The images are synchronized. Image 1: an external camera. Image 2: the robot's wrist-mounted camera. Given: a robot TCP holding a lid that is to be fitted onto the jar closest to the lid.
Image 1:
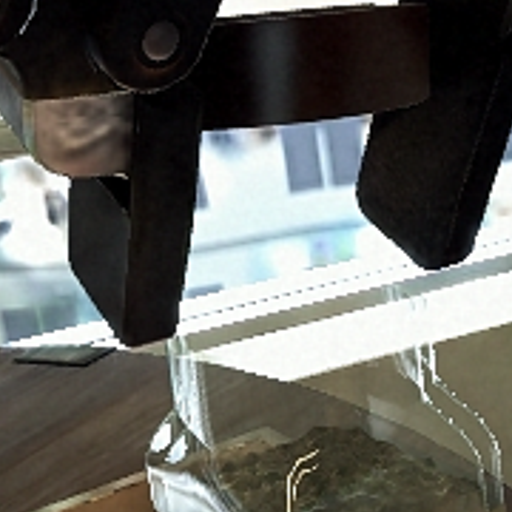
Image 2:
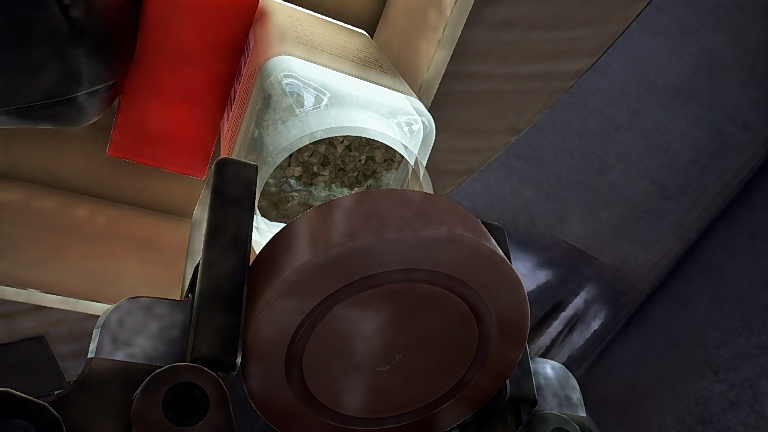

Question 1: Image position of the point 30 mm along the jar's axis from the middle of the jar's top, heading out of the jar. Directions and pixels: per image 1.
[264, 111]
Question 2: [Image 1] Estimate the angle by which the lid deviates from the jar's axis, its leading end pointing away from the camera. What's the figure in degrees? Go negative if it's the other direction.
+1
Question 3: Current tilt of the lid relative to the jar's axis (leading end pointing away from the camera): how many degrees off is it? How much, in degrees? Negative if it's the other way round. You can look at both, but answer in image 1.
+1
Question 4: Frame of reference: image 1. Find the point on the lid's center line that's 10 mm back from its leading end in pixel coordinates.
[263, 34]
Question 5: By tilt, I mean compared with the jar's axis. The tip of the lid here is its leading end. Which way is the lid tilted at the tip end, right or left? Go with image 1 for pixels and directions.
Left
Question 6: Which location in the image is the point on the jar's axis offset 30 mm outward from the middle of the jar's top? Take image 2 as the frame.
[370, 300]
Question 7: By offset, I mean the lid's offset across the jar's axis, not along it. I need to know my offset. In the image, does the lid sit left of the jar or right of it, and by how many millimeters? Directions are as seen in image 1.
Right of it, 0.7 mm
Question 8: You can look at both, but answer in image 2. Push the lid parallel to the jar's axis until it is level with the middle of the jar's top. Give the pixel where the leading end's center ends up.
[345, 217]
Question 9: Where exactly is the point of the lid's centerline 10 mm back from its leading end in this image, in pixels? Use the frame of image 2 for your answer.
[388, 344]
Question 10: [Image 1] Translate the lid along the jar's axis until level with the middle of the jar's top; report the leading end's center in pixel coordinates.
[298, 315]
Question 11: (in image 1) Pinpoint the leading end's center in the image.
[268, 108]
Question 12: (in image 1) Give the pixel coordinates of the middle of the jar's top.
[293, 316]
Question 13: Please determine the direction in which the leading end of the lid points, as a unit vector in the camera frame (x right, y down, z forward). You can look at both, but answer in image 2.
[-0.23, -0.52, 0.82]
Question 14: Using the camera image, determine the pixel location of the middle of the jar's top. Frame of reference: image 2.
[342, 215]
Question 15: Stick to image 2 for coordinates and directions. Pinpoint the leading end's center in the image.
[374, 303]
